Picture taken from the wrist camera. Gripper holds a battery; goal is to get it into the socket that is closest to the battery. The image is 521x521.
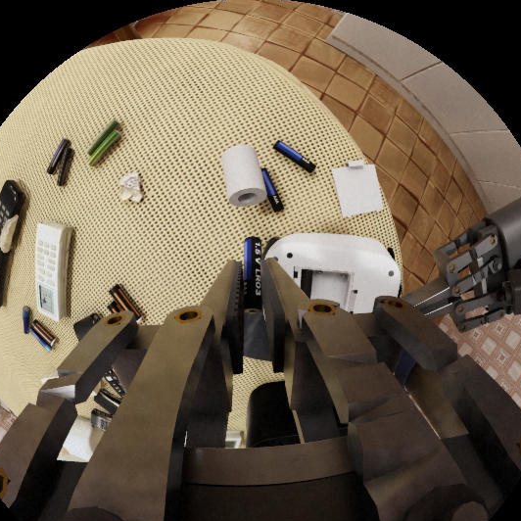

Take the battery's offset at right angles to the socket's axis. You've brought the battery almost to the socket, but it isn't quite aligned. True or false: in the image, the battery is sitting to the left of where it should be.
True
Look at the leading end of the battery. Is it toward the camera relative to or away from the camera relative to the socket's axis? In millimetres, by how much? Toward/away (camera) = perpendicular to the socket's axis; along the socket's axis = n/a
1 mm toward
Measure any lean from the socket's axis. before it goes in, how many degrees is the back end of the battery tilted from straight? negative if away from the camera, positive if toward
+15°
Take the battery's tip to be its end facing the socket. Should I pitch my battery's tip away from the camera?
No.
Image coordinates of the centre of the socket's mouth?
x=247, y=197
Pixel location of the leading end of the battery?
x=252, y=240
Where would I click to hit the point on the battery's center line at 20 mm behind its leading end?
x=252, y=270
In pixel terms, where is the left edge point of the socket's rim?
x=238, y=199
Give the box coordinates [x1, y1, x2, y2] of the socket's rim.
[238, 192, 257, 202]
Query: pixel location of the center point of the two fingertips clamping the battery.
x=252, y=279
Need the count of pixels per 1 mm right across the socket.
1.6
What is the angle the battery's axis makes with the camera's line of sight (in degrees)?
58
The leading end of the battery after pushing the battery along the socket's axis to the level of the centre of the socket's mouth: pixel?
x=244, y=198
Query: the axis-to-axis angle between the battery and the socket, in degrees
18
